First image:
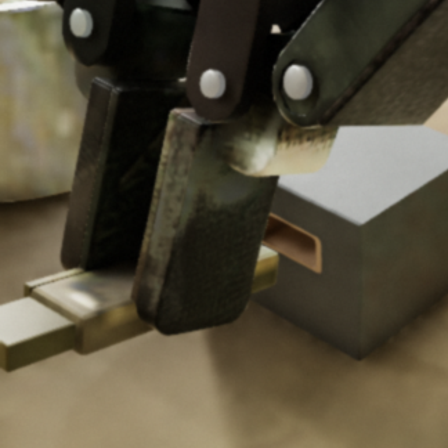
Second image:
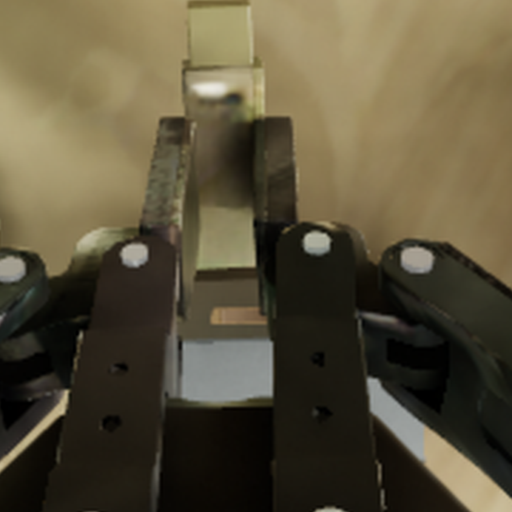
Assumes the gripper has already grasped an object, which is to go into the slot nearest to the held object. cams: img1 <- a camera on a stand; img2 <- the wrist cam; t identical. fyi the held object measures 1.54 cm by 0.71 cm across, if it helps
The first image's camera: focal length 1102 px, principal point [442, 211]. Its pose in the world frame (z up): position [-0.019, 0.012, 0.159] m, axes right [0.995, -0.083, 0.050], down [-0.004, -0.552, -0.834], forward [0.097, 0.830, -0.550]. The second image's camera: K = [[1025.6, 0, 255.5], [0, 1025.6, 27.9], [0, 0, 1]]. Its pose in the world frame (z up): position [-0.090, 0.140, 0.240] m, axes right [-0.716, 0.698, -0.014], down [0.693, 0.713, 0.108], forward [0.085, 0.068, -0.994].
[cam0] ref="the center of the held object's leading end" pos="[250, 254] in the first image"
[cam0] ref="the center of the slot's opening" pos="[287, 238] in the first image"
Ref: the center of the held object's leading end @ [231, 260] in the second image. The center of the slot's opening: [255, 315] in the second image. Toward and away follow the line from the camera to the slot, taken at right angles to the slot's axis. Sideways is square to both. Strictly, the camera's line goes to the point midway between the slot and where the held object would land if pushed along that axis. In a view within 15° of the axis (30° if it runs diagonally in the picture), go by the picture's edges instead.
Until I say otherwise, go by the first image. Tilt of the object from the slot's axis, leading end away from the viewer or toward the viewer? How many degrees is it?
Away, 9 degrees
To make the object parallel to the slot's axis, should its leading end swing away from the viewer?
No
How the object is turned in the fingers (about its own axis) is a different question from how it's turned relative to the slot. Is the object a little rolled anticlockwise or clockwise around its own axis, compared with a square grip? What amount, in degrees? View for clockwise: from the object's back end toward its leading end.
Anticlockwise, 3 degrees
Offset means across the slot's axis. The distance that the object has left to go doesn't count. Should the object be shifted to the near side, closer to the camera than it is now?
No
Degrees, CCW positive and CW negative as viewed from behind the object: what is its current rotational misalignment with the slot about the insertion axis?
3°
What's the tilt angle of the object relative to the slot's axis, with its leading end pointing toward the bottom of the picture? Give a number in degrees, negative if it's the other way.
+10
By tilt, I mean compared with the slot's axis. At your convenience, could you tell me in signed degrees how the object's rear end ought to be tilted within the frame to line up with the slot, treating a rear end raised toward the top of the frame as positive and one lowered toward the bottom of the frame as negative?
-10°
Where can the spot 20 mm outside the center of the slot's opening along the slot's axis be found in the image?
[213, 283]
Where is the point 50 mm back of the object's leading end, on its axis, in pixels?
[18, 331]
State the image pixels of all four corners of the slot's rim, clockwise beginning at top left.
[258, 208], [315, 238], [316, 269], [259, 239]
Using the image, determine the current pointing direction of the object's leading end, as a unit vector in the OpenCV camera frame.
[0.58, -0.21, 0.79]
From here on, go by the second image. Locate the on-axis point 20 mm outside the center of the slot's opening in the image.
[252, 224]
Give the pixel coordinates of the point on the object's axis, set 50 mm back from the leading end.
[220, 32]
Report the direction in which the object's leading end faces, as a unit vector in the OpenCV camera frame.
[0.03, 0.94, 0.33]
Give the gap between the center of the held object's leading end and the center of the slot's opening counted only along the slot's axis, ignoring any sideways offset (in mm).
14.2 mm
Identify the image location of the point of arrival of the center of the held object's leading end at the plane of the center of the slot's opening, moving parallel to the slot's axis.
[234, 326]
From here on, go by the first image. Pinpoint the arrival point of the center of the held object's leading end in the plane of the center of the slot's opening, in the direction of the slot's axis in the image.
[302, 223]
